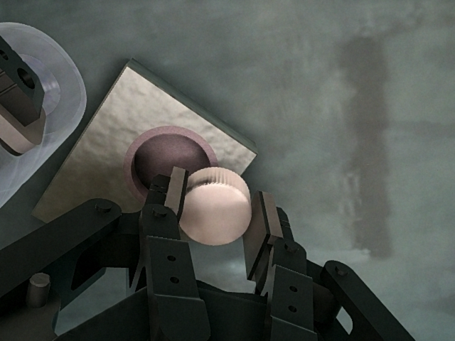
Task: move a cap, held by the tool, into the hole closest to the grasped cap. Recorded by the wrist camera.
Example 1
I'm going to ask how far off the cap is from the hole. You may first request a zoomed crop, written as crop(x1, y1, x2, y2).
crop(100, 40, 360, 300)
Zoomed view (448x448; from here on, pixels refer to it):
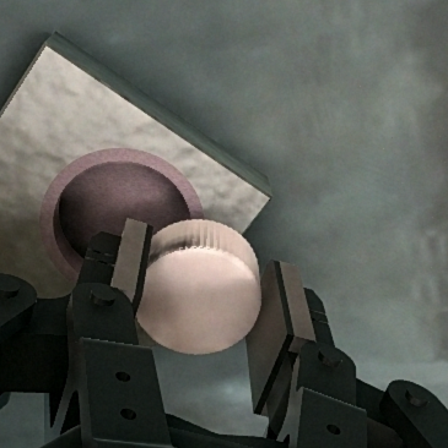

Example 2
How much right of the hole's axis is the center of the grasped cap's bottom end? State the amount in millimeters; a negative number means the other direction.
20.9

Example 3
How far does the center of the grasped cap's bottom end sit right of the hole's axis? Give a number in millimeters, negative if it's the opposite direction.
20.9

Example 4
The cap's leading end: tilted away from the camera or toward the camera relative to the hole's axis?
Toward

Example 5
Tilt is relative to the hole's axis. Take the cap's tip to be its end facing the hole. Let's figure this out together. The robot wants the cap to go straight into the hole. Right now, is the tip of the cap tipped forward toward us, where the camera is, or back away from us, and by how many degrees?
Forward toward us, 5 degrees.

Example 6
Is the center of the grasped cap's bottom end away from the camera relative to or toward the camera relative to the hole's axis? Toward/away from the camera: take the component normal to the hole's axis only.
Away
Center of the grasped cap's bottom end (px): (198, 270)
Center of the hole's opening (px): (122, 226)
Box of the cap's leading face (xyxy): [137, 216, 258, 321]
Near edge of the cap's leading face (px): (205, 217)
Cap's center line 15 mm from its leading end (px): (197, 301)
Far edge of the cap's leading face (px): (191, 321)
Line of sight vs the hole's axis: 23°
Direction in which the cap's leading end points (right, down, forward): [-0.01, -0.46, 0.89]
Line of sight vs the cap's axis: 30°
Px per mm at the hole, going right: 3.8
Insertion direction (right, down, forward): [-0.03, -0.37, 0.93]
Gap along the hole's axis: 5.2 mm
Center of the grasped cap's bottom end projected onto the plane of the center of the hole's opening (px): (197, 262)
